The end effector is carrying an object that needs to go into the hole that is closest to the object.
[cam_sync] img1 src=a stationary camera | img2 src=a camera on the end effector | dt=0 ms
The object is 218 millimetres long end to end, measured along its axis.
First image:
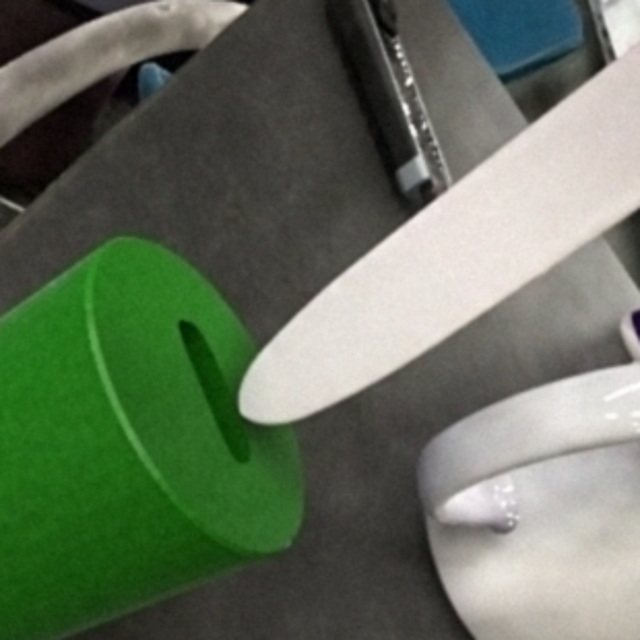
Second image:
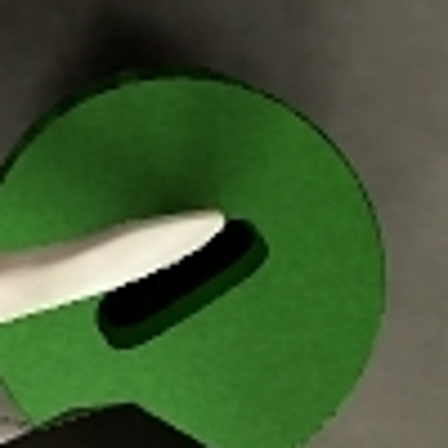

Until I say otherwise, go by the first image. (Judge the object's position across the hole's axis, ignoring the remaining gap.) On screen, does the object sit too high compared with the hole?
No

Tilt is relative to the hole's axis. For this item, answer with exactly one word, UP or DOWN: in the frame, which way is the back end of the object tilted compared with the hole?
UP

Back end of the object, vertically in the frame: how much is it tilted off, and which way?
9°, up

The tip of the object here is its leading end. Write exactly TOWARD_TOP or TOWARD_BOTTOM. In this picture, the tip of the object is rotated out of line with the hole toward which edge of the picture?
TOWARD_BOTTOM

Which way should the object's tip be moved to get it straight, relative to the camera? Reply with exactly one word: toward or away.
away

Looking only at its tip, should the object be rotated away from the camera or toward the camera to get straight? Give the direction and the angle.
Away from the camera, 9°

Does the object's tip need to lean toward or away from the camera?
It needs to lean away from the camera.

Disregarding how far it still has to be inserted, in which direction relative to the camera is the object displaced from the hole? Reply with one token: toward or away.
away
